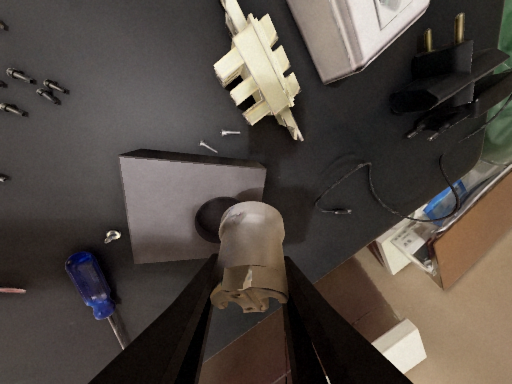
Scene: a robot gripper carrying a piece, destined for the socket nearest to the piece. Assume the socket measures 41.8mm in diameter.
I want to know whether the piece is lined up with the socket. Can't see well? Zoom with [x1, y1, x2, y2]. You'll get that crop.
[120, 130, 340, 350]
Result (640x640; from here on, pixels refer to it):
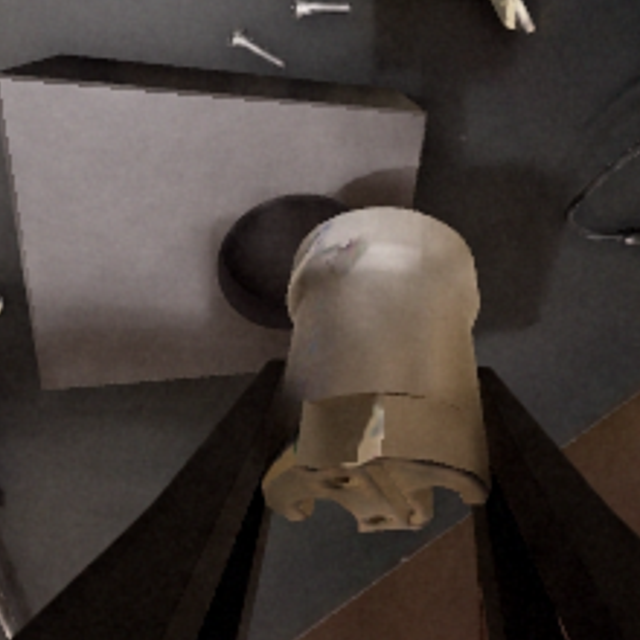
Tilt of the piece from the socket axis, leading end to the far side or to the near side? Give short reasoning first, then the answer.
If it were straight, the piece would be seen about 36° from end-on
It's seen about 50° from end-on
Its tail end leans 50 - 36 = 14° to the far side, so its leading end points to the near side
So: Near side
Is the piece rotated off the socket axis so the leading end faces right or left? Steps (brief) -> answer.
Leading end at (384, 271)
30 mm back along its center line: (381, 405)
If it were straight, that would be at (426, 369)
The difference has a component of 51.9 px left
At about 5.84 px/mm, that's 51.9 / 5.84 = 8.9 mm
Its tail end leans asin(8.9 / 30) = 17° that way, so its leading end points right
So: Right
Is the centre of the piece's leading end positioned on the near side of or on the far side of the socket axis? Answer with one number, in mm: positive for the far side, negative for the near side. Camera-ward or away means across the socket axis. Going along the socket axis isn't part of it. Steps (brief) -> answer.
Leading end at (384, 271), socket at (299, 265)
Gap along the axis ≈ 20.4 mm
Pushed straight in, it lands at (366, 230)
Its miss has a component of 15.2 px to the near side
Scale that way ≈ 3.22 px/mm
Offset = 15.2 / 3.22 = 4.7 mm
So: -4.7
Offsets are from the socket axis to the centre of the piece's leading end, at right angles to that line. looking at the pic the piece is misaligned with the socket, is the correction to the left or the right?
to the left
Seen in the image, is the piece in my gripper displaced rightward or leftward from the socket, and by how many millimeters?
Rightward, 19.4 mm
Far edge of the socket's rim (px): (318, 325)
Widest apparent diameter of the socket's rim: 160 px
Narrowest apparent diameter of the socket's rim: 135 px
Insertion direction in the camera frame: [-0.26, -0.36, 0.89]
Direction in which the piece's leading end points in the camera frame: [0.00, -0.62, 0.78]
